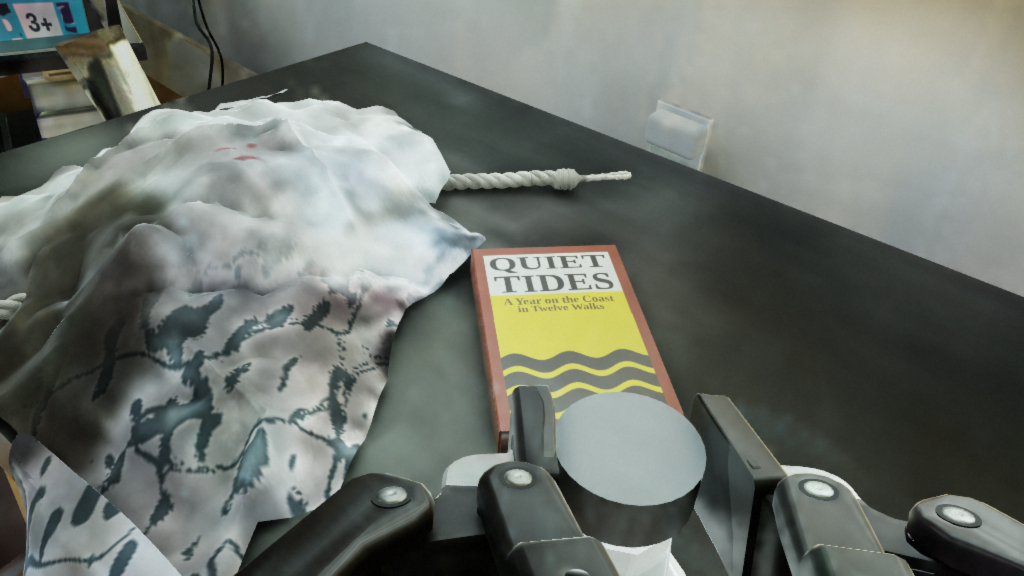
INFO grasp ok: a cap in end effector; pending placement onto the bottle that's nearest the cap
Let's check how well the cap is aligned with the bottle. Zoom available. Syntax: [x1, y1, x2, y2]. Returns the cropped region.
[510, 346, 740, 576]
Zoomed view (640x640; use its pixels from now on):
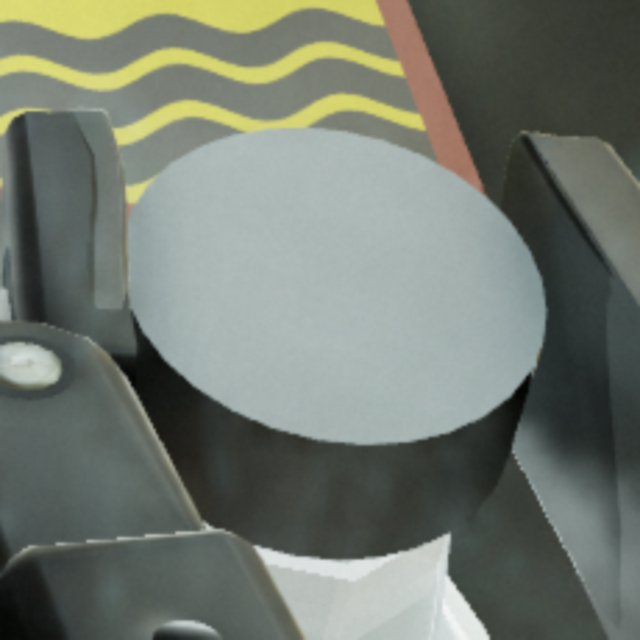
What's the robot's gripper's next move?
Shift the cap 3.6 mm away from the camera. Then push it straight on.
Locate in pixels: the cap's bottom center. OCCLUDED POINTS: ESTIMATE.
(307, 388)
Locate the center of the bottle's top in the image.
(301, 443)
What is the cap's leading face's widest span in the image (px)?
413 px
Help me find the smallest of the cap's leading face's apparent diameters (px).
308 px
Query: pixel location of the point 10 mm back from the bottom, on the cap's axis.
(327, 293)
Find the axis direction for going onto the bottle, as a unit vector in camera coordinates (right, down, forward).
[-0.07, 0.80, 0.59]
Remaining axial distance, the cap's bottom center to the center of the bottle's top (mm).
10.2 mm
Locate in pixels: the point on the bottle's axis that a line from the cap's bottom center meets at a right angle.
(322, 354)
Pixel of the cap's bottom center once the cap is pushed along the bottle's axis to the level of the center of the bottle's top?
(287, 478)
